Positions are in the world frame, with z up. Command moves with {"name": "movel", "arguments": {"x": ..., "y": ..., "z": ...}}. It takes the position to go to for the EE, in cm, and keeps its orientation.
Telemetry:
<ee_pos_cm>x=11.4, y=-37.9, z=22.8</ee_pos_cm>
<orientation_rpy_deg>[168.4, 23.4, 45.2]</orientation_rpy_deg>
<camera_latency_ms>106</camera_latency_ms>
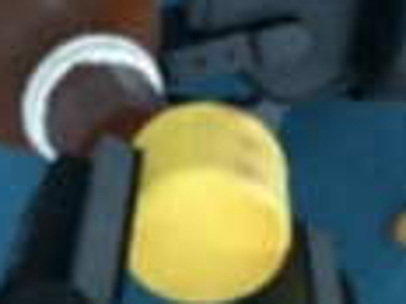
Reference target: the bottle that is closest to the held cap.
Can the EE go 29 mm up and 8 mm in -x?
{"name": "movel", "arguments": {"x": 10.6, "y": -37.9, "z": 25.7}}
